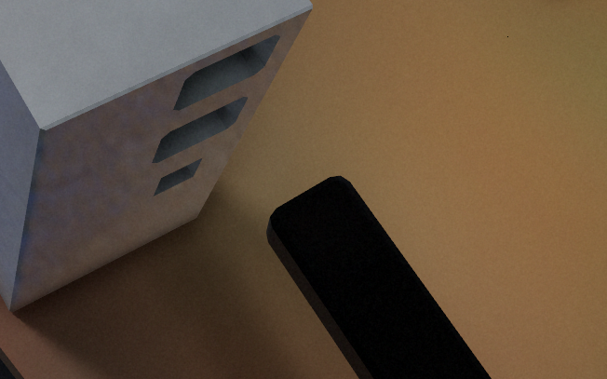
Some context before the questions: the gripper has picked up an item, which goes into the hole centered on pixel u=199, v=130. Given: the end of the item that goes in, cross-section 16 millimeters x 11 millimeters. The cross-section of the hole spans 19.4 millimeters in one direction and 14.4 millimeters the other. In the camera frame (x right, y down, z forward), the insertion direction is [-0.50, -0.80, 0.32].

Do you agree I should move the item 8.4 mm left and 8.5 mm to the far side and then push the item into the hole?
Not yet. Swing the item's rear end 3° to the far side, pivoting on its leading end. Roll it 10° clockwise, as seen from its rear end. Then make that move, and guide it straight in.
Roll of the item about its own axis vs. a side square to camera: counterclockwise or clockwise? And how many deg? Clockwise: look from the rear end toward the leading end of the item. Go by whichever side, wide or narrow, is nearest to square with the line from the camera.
clockwise, 16°
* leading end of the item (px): [300, 200]
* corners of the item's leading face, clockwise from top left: [266, 211], [340, 168], [332, 190], [261, 231]
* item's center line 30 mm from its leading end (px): [402, 348]
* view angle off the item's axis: 77°
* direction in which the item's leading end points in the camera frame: [-0.50, -0.78, 0.37]
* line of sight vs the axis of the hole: 74°
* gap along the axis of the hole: 23.1 mm
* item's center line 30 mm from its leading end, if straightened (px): [399, 351]
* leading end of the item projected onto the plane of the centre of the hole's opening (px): [231, 95]
